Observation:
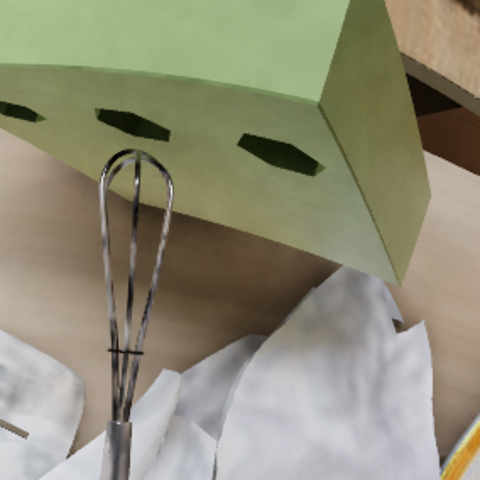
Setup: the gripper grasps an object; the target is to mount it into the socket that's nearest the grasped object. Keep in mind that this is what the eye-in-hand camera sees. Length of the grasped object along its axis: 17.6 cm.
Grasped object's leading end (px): (139, 149)
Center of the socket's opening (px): (132, 125)
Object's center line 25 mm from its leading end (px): (132, 252)
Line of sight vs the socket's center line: 74.6 degrees
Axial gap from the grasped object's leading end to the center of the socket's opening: 4.9 mm
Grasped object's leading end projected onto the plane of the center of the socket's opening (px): (145, 131)
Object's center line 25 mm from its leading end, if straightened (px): (105, 247)
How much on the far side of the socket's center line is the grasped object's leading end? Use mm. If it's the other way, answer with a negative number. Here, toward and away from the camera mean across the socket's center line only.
1.7
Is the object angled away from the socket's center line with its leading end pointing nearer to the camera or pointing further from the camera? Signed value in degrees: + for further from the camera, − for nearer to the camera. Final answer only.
4.4
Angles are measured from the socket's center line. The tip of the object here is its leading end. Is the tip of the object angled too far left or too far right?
Too far left
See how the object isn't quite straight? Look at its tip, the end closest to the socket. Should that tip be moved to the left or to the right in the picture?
Right
